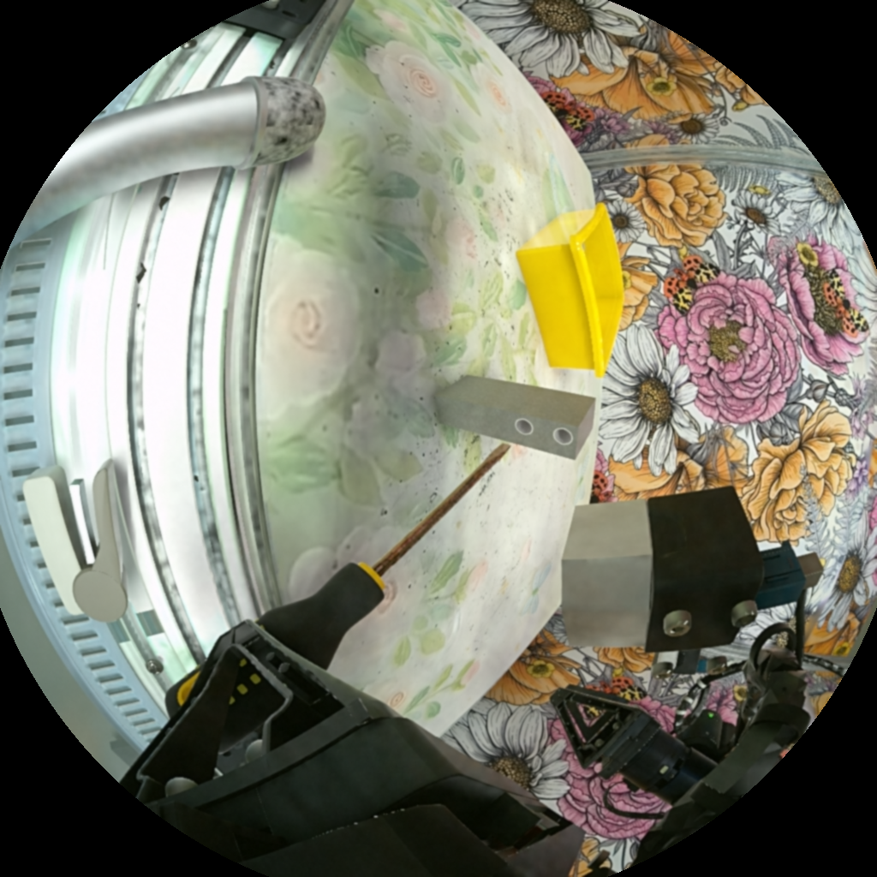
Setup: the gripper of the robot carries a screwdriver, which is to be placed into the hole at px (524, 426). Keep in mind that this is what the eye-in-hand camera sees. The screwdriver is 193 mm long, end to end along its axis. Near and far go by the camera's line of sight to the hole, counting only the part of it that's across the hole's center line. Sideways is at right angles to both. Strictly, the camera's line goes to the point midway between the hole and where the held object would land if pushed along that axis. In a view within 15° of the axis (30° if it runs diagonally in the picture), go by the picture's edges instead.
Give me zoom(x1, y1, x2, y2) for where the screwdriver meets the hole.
zoom(460, 370, 570, 480)
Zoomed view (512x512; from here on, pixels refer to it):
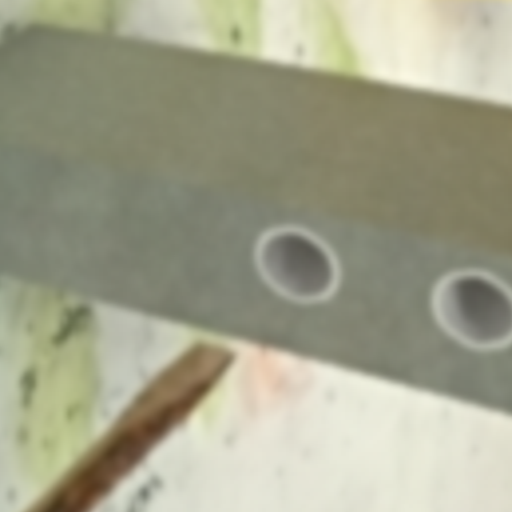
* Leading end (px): [217, 348]
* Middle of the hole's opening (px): [297, 265]
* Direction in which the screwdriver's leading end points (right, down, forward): [0.62, -0.48, 0.62]
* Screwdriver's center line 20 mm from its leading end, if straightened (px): [128, 443]
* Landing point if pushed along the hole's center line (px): [333, 222]
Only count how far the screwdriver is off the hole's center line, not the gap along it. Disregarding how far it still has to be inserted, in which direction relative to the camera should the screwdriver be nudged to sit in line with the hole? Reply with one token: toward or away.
away
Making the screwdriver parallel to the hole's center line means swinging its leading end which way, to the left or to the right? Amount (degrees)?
1° left
